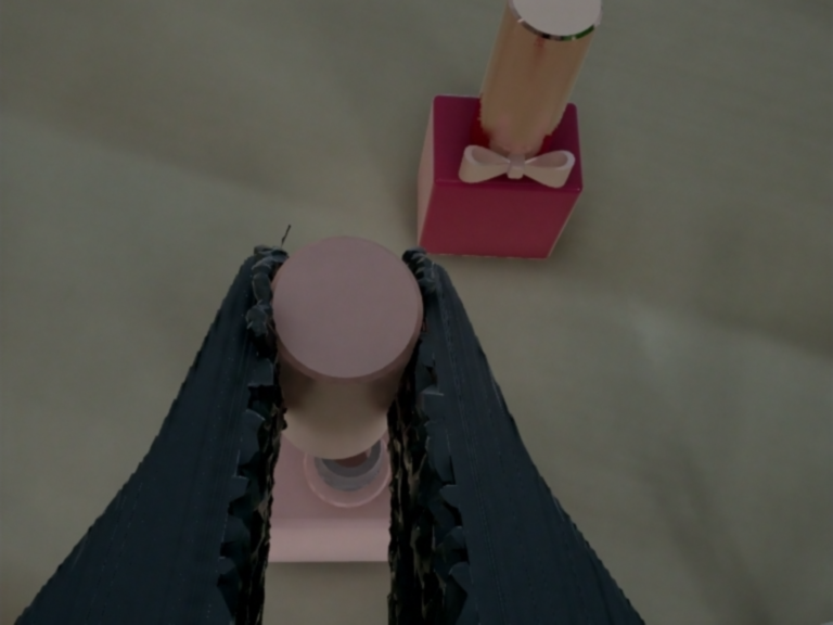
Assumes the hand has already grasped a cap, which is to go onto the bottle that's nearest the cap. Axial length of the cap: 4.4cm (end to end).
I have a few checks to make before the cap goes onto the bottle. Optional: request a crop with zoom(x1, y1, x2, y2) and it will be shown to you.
zoom(210, 270, 520, 580)
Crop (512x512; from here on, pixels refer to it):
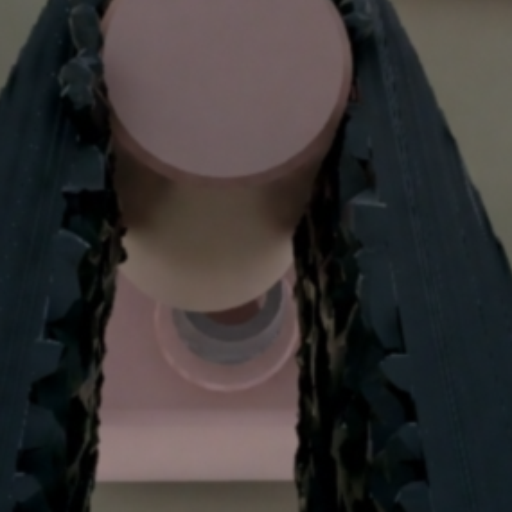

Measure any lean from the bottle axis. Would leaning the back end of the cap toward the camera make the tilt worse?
Yes

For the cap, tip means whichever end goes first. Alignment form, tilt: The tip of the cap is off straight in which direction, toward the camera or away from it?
The tip is off straight by 6.3° away from the camera.

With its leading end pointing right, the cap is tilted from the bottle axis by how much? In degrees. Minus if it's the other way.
-0.8

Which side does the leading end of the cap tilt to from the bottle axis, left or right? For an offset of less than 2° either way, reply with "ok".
ok

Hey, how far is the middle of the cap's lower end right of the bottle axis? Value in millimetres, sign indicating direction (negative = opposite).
-3.2

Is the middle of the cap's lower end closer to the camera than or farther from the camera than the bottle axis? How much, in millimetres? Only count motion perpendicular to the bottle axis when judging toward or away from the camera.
1.2 mm farther

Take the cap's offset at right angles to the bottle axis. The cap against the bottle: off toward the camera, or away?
away
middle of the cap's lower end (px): (204, 210)
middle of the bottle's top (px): (231, 291)
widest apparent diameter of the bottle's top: 107 px
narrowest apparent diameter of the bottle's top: 102 px
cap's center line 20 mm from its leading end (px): (211, 155)
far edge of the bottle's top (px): (236, 240)
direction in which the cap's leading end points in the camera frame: [-0.11, 0.28, 0.95]
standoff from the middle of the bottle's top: 20.5 mm
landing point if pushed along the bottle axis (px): (199, 275)
